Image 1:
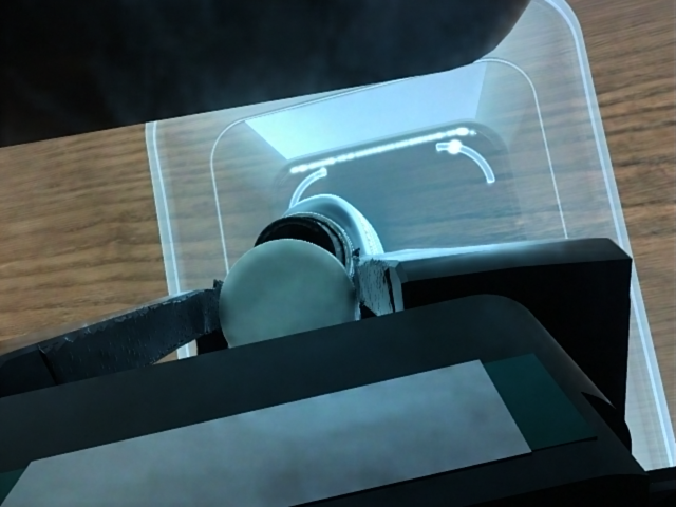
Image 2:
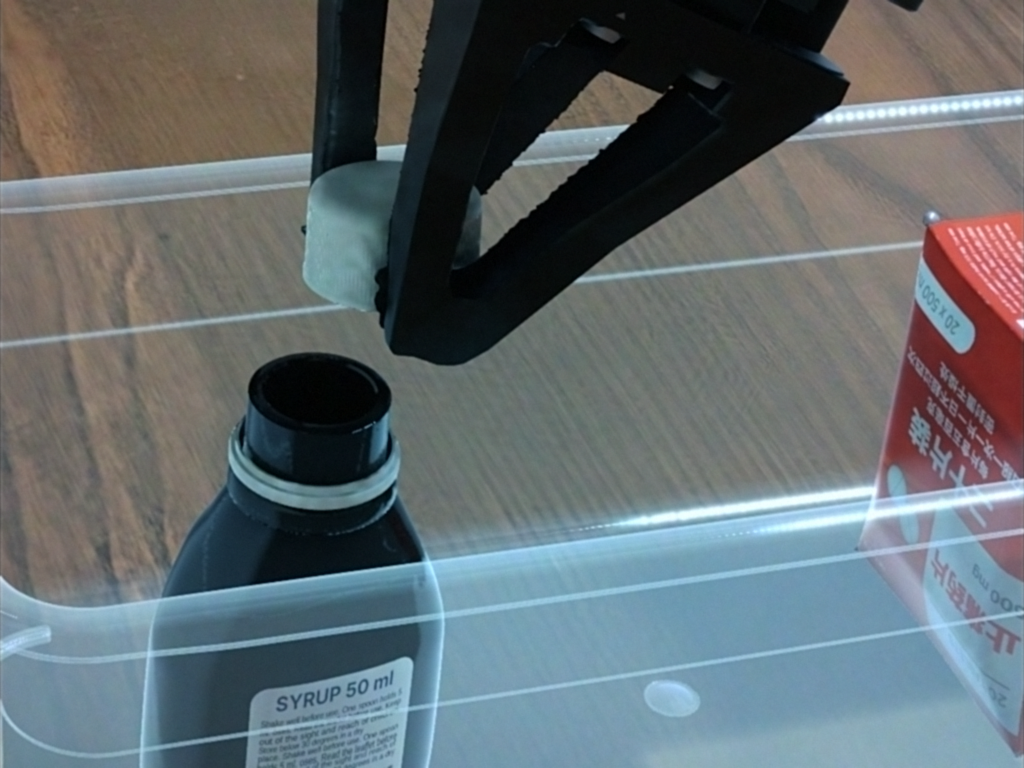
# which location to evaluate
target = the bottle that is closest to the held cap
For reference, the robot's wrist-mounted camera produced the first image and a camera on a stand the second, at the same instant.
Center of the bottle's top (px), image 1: (292, 259)
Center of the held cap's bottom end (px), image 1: (294, 304)
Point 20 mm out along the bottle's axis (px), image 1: (269, 257)
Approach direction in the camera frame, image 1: [0.19, 0.04, 0.98]
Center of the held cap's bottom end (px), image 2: (391, 278)
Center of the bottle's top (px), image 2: (320, 390)
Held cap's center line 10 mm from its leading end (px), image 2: (394, 223)
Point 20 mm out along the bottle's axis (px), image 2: (330, 291)
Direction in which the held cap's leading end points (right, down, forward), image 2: [-0.07, 0.90, 0.44]
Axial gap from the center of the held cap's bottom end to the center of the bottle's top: 18.7 mm
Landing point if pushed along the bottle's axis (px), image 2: (381, 369)
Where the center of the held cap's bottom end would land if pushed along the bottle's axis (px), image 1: (313, 300)
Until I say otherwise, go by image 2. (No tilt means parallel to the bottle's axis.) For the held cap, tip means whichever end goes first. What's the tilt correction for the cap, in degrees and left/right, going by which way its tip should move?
3° left
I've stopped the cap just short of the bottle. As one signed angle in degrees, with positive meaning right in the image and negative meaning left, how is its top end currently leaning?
-3°
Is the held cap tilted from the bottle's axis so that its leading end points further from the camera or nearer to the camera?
Nearer
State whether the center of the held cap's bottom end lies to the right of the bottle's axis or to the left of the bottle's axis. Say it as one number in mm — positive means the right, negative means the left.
9.9
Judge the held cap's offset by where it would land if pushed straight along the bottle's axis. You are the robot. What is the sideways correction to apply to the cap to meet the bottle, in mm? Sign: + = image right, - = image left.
-9.9 mm
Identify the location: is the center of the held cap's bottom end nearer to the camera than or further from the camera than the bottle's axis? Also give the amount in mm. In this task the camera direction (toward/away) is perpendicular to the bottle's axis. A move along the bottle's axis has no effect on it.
Further, 8.0 mm
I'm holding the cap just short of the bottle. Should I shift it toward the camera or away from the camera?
I should shift it toward the camera.
